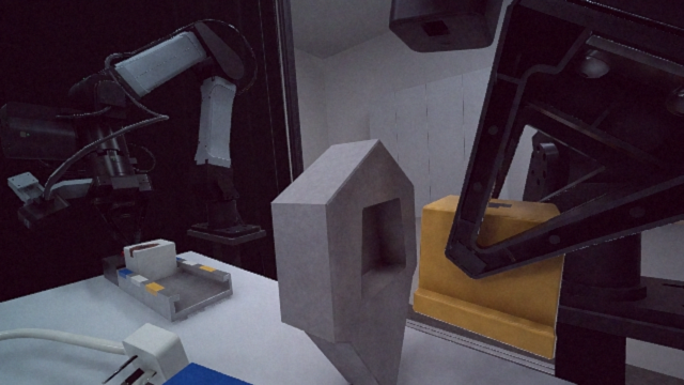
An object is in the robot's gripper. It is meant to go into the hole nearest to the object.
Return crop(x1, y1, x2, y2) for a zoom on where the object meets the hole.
crop(250, 25, 610, 385)
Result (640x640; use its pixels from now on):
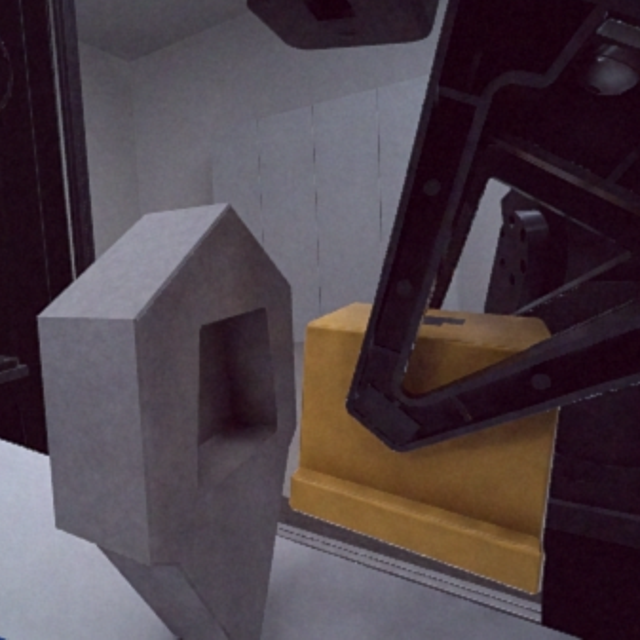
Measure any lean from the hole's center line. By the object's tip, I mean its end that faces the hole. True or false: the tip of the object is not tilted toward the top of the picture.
False
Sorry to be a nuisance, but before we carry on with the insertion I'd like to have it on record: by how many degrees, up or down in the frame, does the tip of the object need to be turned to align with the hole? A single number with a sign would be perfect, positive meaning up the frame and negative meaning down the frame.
-5°
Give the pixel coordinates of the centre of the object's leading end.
[326, 389]
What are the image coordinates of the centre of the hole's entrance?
[240, 388]
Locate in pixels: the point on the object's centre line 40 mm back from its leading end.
[507, 424]
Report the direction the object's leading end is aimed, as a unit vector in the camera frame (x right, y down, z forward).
[-0.81, -0.08, 0.57]
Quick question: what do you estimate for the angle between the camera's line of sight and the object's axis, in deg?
76°
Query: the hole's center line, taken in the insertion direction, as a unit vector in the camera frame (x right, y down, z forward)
[-0.82, 0.01, 0.58]
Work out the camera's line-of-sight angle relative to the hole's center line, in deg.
65°
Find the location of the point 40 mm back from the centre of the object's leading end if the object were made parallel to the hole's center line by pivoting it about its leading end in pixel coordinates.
[508, 408]
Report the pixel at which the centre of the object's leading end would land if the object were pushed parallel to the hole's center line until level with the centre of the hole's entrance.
[241, 380]
